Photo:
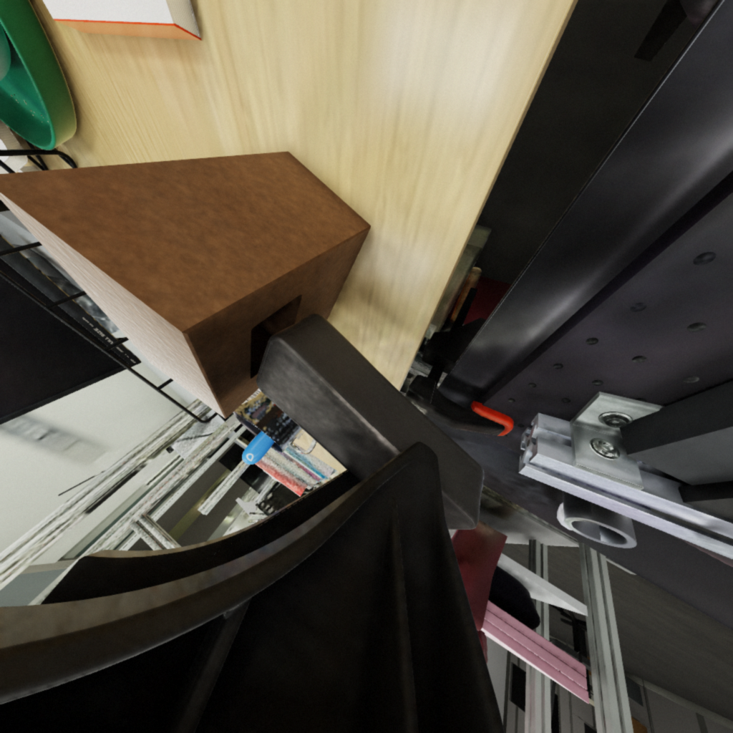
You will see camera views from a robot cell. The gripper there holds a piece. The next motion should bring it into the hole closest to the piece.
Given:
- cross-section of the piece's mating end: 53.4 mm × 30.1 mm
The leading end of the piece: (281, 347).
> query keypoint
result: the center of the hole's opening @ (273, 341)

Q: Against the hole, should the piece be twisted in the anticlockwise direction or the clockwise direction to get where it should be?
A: anticlockwise

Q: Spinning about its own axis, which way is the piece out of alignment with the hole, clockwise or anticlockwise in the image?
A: It's out clockwise.

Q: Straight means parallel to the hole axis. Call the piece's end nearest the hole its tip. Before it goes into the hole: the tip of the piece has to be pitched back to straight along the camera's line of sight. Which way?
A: Toward the lens

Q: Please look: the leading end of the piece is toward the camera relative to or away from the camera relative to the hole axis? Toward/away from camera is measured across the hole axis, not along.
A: Away

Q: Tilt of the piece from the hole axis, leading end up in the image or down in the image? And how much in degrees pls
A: Up, 5 degrees

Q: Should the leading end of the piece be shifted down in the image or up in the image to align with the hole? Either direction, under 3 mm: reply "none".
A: none

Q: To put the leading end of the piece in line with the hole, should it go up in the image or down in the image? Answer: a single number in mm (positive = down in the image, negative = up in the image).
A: 0.0

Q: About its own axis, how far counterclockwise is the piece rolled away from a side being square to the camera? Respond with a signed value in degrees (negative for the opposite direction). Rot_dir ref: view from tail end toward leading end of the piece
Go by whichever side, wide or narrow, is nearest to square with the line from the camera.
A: -34
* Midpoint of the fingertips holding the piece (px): (394, 455)
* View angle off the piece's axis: 72 degrees
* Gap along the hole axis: 4.1 mm
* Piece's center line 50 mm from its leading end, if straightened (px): (351, 403)
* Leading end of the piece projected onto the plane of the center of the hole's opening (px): (275, 343)
